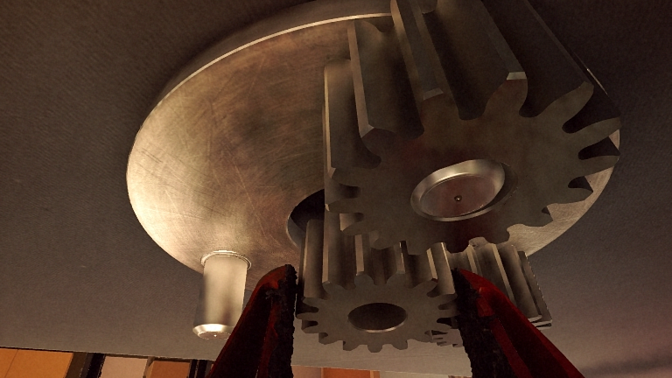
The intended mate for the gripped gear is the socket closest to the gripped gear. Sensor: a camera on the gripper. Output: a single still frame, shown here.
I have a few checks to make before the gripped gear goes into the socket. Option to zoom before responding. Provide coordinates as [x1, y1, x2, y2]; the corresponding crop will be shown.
[200, 28, 550, 378]
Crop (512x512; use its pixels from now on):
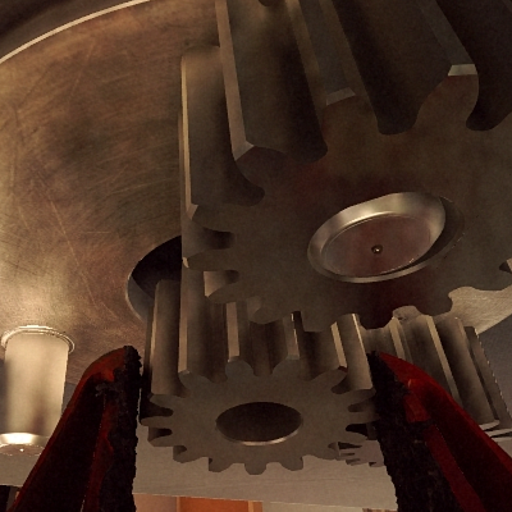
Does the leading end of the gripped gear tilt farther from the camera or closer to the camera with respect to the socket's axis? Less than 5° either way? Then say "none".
Farther
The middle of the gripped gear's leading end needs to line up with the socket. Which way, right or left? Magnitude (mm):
0.5 mm left
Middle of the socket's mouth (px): (244, 293)
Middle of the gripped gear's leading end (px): (248, 313)
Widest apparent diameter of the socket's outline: 236 px
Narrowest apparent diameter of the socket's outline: 119 px
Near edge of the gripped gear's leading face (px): (240, 241)
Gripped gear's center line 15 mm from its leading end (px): (254, 374)
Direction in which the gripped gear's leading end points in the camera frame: [0.00, -0.68, 0.74]
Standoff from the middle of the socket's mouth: 4.6 mm
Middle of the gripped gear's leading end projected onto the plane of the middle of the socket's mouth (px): (246, 294)
